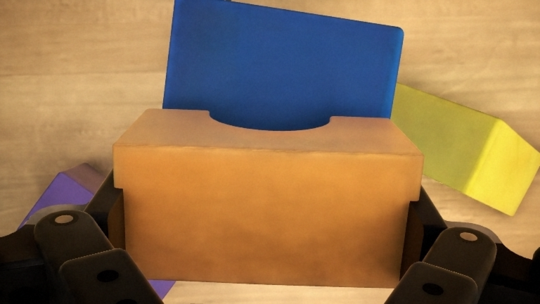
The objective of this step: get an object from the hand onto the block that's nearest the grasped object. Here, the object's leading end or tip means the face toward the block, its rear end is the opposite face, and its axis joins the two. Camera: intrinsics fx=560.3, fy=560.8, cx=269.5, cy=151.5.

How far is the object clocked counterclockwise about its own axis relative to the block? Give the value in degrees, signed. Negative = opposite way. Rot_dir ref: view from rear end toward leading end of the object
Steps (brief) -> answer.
Across its leading end, its midline runs from (147, 165) to (383, 174)
Matched to the block, that would run from (148, 154) to (381, 185)
So it's rolled about 5° counterclockwise
So: 5

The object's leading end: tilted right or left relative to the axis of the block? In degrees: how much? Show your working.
Leading end at (266, 169)
30 mm back along its center line: (266, 206)
If it were straight, that would be at (267, 186)
The difference has a component of 1.1 px left
At about 3.77 px/mm, that's 1.1 / 3.77 = 0.3 mm
Its rear end leans asin(0.3 / 30) = 1° that way, so its leading end points right
So: 1° right

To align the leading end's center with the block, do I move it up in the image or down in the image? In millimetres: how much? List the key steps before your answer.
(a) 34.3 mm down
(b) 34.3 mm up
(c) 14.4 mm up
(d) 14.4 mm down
Leading end at (266, 169), block at (275, 122)
Gap along the axis ≈ 12.6 mm
Pushed straight on, it lands at (265, 164)
Its miss has a component of 42.4 px down in the image
Scale that way ≈ 2.94 px/mm
Offset = 42.4 / 2.94 = 14.4 mm
So: c

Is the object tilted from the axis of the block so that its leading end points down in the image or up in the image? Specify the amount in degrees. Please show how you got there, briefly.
Leading end at (266, 169)
30 mm back along its center line: (266, 206)
If it were straight, that would be at (267, 186)
The difference has a component of 20.4 px down in the image
At about 3.71 px/mm, that's 20.4 / 3.71 = 5.5 mm
Its rear end leans asin(5.5 / 30) = 11° that way, so its leading end points up in the image
So: 11° up

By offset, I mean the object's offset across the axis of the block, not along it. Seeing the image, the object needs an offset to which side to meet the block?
The right

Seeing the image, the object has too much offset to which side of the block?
The left
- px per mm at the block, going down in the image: 3.0
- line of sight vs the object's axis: 19°
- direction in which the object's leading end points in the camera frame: [-0.01, -0.30, 0.96]
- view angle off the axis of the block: 4°
